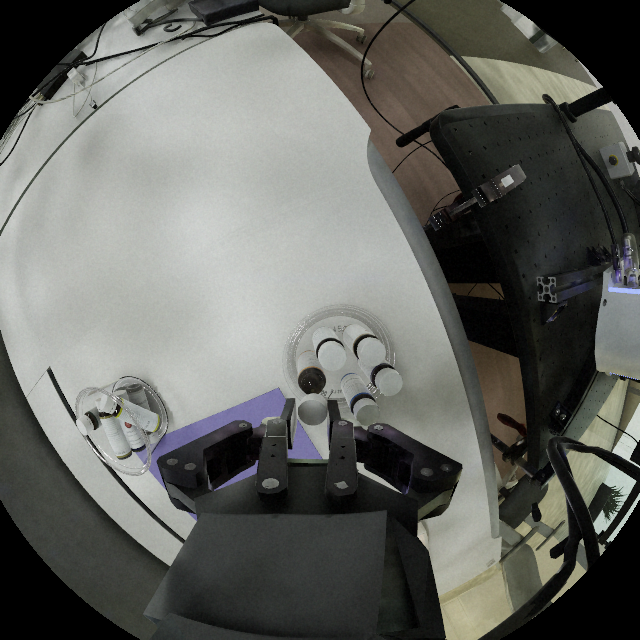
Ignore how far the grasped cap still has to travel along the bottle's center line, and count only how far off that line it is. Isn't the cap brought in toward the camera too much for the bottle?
No

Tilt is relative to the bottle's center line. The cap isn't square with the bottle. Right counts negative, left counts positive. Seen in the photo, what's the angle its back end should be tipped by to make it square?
-9°

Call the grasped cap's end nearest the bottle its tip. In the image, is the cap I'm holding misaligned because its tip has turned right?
Yes
